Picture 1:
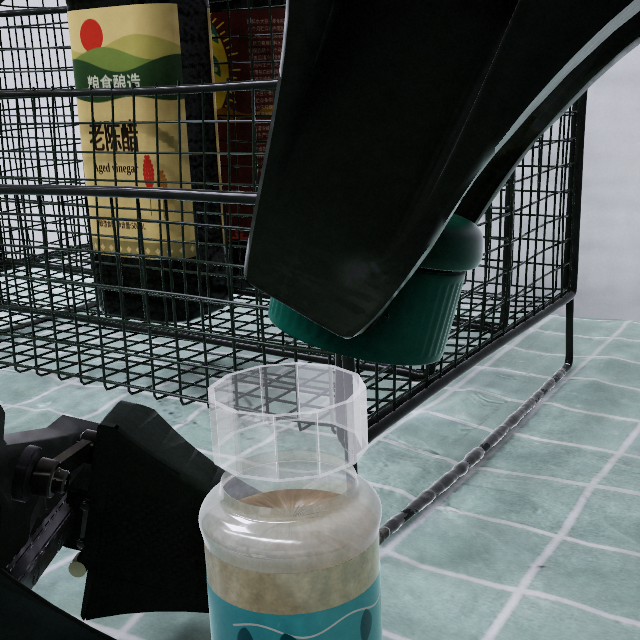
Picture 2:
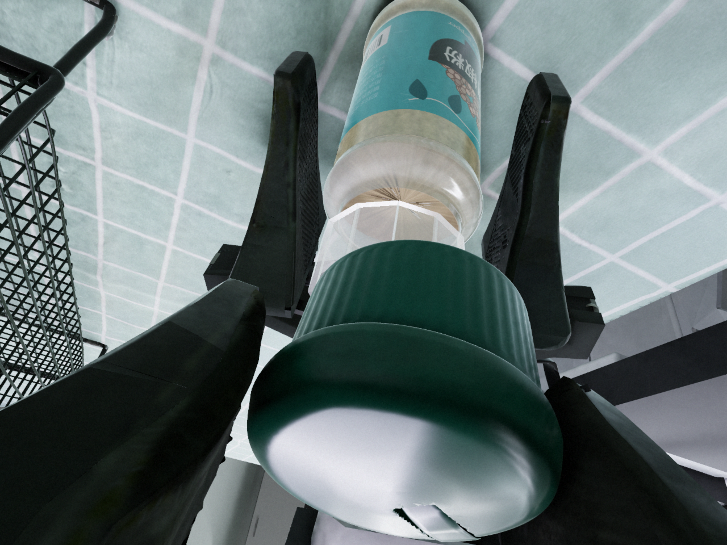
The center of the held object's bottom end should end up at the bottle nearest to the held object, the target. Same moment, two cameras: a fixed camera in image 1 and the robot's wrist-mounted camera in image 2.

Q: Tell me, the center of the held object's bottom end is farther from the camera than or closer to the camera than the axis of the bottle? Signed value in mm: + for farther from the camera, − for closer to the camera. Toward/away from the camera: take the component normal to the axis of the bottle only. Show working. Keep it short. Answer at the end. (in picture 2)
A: Picture 2: leading end at [414, 327], bottle at [384, 302]
Picture 1: leading end at [355, 333], bottle at [285, 386]
Let g be the gap along the axis, d the offset away from picture 2's camera, and s the offset to the right in picture 2
s ≈ 5.7 mm
In picture 2 it looks 3.0 mm out along the axis: 0.85 g + 0.52 d - 0.02 s = 3.0
In picture 1 it looks 13.4 mm across the axis (right is positive): -0.99 d - 0.15 s = 13.4
Solving: g = 12.5 mm, d = -14.4 mm
So: -14.4
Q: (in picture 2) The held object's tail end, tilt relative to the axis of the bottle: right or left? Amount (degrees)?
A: Left, 2 degrees
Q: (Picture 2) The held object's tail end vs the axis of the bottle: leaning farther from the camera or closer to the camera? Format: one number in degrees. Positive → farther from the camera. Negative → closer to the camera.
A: -15
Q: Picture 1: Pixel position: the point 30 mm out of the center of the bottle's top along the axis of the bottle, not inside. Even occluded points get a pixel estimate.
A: [277, 236]
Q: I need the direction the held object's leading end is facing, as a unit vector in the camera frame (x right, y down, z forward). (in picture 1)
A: [-0.22, 0.94, 0.25]
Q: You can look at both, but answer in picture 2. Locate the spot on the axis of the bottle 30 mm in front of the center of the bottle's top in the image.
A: [361, 461]
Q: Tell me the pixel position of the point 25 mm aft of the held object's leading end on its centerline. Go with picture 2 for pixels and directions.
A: [394, 489]
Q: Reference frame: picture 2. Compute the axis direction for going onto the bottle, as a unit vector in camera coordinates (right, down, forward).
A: [0.15, -0.81, 0.57]
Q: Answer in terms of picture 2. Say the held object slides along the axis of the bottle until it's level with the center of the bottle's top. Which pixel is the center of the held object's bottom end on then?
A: [420, 263]
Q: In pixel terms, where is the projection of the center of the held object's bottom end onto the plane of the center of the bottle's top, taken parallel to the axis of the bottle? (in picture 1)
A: [357, 396]
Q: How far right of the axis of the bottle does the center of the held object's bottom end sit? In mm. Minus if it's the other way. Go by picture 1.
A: 13.7
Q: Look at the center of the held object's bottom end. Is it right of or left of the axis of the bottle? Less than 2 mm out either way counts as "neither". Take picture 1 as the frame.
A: Right
